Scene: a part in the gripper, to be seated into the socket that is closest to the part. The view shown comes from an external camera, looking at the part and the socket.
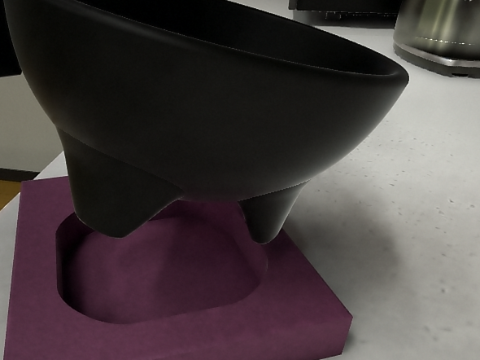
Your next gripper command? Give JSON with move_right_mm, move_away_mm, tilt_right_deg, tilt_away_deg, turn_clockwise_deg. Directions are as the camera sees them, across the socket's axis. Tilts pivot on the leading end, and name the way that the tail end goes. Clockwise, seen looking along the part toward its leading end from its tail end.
{"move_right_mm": -5.3, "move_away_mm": 1.5, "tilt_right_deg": -14, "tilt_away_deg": -1, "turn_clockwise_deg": 0}
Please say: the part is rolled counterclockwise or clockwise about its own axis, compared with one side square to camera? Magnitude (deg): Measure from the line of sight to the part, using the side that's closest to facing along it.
Counterclockwise, 20°
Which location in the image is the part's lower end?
(168, 185)
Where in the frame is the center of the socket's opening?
(156, 242)
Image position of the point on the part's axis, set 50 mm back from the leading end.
(201, 53)
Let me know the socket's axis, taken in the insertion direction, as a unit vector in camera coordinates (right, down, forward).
[0.01, 0.84, 0.55]
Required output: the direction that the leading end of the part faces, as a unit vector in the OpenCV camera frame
[-0.23, 0.83, 0.51]
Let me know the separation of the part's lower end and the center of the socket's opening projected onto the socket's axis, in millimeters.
28.7 mm
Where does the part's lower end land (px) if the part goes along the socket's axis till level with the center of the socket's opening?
(169, 244)
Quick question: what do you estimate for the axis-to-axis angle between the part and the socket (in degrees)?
14°
